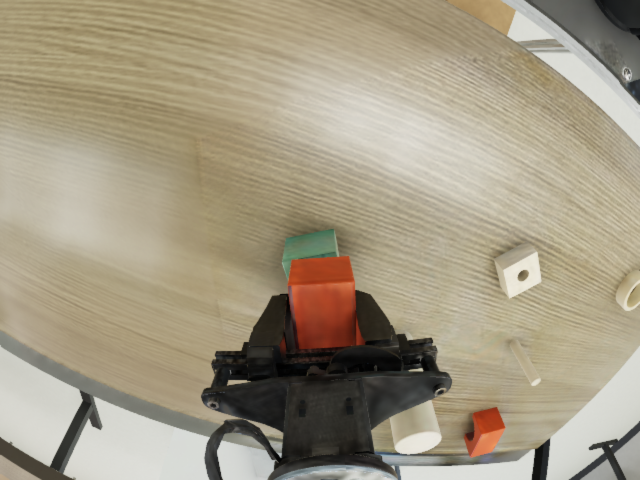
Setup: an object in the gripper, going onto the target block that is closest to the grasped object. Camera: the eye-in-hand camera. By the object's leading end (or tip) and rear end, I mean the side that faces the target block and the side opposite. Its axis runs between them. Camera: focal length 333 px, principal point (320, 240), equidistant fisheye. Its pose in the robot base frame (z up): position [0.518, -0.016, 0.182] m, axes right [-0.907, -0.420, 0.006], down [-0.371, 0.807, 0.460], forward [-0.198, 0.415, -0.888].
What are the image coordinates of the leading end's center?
(324, 306)
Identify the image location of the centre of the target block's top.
(320, 300)
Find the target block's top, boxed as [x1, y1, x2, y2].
[280, 251, 355, 340]
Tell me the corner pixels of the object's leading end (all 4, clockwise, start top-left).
(291, 259), (349, 255), (352, 346), (301, 349)
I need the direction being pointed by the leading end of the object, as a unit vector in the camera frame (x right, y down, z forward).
[-0.01, -0.32, 0.95]
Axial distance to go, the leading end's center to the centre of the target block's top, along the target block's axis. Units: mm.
6.2 mm
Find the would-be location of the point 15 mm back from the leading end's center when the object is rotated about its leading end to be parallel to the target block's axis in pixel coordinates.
(324, 323)
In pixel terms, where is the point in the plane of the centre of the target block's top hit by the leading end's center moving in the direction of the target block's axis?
(323, 299)
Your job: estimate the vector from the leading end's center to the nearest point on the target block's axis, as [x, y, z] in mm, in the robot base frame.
[1.5, 1.1, 0.0]
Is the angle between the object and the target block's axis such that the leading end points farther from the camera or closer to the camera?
farther
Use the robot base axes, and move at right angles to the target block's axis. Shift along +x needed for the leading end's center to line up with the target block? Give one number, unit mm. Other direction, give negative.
1.5
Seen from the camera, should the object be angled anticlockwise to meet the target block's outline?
Yes
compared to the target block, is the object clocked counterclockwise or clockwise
clockwise
